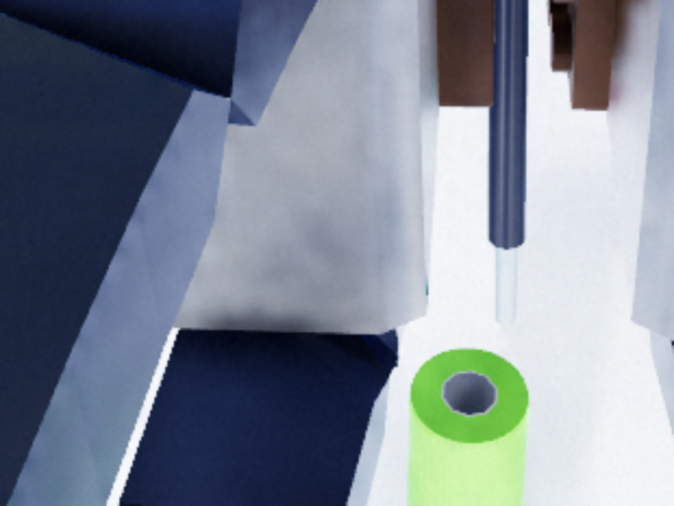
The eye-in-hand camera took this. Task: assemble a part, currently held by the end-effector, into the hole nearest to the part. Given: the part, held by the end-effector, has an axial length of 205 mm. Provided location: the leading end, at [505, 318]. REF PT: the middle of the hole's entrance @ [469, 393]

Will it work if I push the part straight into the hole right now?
Not yet. Move the part 3.6 mm left and 1.9 mm away from the camera. Then slide it straight in.
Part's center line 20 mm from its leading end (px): [507, 152]
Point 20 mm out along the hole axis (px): [475, 239]
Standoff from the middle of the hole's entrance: 11.9 mm
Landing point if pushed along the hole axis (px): [501, 409]
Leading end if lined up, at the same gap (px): [473, 302]
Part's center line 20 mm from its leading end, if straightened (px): [513, 154]
